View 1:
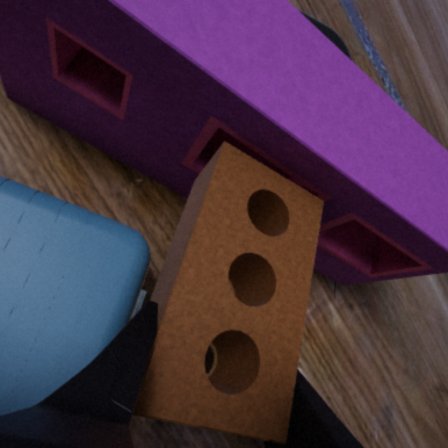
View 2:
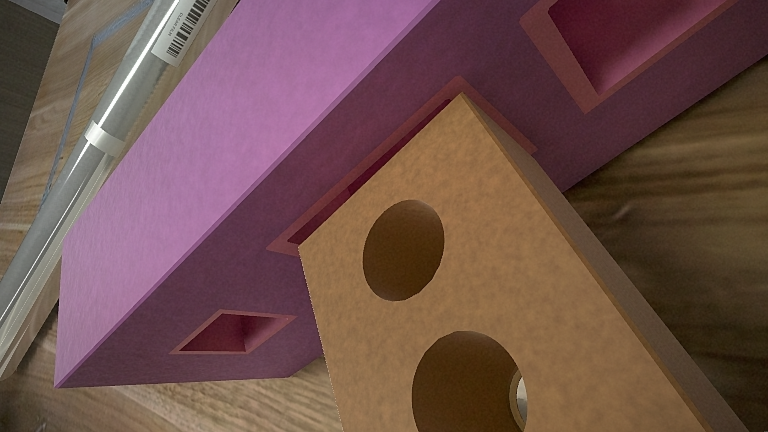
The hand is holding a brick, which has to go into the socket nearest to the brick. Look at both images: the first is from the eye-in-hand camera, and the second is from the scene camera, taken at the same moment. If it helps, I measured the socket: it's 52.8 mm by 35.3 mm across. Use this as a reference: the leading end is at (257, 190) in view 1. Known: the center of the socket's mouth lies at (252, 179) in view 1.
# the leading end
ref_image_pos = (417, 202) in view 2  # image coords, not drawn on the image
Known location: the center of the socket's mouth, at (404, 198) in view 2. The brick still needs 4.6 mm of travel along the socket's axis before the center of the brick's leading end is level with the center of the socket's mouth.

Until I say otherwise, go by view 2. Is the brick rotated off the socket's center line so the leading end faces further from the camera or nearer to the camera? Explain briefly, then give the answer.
If it were straight, the brick would be seen about 59° from end-on
It's seen about 53° from end-on
Its tail end leans 59 - 53 = 6° nearer to the camera, so its leading end points further from the camera
Answer: further
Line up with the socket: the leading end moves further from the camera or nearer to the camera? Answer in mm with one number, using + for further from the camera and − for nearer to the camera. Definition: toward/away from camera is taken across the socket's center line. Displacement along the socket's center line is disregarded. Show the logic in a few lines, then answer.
View 2: leading end at (417, 202), socket at (404, 198)
View 1: leading end at (257, 190), socket at (252, 179)
Let g be the gap along the axis, d the offset away from view 2's camera, and s the offset to the right in view 2
s ≈ 2.6 mm
In view 2 it looks 2.2 mm out along the axis: 0.84 g + 0.54 d - 0.01 s = 2.2
In view 1 it looks 4.0 mm across the axis (right is positive): -0.67 d + 0.74 s = 4.0
Solving: g = 4.6 mm, d = -3.1 mm
Answer: 3.1
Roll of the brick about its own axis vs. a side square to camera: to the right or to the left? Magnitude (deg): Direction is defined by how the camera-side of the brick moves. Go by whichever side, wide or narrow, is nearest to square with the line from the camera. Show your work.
Across its leading end, its midline runs from (347, 262) to (502, 128)
Square to the camera, that would run from (323, 248) to (515, 153)
So it's rolled about 23° to the left
Answer: 23 deg left
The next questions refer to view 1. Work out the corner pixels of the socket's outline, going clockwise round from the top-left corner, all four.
(218, 127), (319, 195), (276, 217), (191, 165)
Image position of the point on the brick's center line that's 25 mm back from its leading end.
(245, 236)
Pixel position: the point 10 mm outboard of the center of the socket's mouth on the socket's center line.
(245, 197)
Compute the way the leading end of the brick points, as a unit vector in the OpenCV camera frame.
[0.22, -0.89, 0.40]
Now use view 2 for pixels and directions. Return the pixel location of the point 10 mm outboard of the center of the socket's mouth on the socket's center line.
(418, 229)
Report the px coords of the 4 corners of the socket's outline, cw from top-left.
(285, 241), (448, 97), (518, 156), (375, 263)
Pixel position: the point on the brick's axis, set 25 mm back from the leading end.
(459, 287)
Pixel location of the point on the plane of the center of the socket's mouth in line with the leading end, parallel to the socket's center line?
(410, 187)
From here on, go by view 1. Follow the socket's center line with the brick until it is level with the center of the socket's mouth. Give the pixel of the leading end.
(260, 182)
